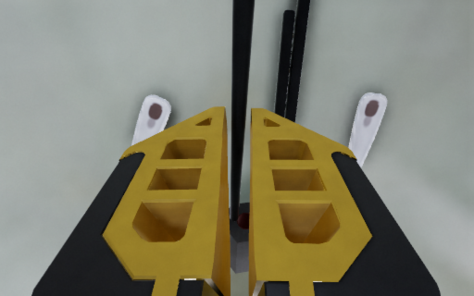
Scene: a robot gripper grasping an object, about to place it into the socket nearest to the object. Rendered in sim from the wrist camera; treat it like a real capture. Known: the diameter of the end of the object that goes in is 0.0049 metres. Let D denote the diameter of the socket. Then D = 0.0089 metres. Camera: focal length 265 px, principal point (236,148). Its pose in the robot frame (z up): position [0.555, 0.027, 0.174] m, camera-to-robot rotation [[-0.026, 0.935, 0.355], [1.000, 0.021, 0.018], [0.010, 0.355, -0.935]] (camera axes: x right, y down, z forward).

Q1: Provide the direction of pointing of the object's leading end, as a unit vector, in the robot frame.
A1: [0.95, -0.01, -0.32]

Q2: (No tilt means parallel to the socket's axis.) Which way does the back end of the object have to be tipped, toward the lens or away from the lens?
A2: Toward the lens
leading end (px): (234,219)
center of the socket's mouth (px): (246,220)
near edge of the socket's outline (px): (245,228)
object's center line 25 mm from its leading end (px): (235,186)
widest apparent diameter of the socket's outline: 17 px
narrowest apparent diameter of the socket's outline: 15 px
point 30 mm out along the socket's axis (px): (249,187)
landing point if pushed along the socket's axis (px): (234,220)
